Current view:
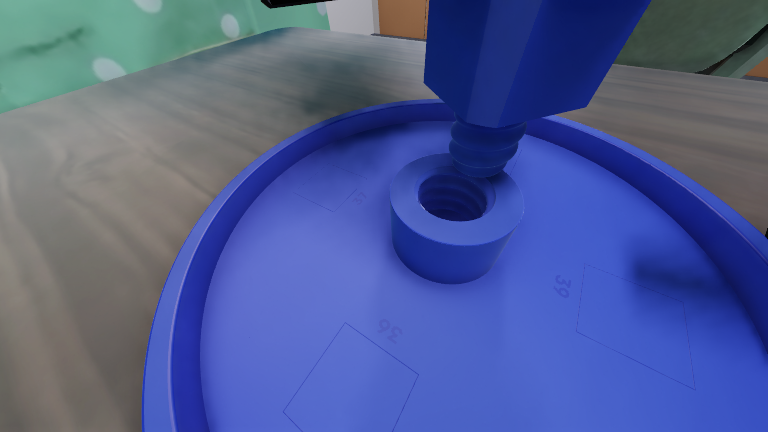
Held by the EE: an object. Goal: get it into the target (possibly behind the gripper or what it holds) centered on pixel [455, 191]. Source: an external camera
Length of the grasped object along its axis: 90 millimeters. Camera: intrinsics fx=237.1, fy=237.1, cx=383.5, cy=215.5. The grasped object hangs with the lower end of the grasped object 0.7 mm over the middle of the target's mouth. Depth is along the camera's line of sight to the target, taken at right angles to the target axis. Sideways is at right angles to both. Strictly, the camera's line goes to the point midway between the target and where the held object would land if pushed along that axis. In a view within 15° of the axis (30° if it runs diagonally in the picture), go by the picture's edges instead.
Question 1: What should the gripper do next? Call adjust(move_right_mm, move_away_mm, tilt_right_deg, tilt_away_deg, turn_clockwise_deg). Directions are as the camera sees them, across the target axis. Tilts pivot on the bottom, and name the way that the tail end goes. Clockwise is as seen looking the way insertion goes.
adjust(-4.6, -15.8, -1, 0, 0)

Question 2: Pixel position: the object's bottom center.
[476, 164]

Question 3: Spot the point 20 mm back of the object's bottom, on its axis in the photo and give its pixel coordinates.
[492, 110]

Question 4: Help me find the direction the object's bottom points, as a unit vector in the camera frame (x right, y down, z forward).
[0.05, 0.64, 0.77]

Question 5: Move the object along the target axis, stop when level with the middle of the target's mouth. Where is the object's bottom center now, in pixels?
[475, 165]

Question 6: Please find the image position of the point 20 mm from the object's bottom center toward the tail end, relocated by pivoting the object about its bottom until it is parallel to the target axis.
[491, 110]
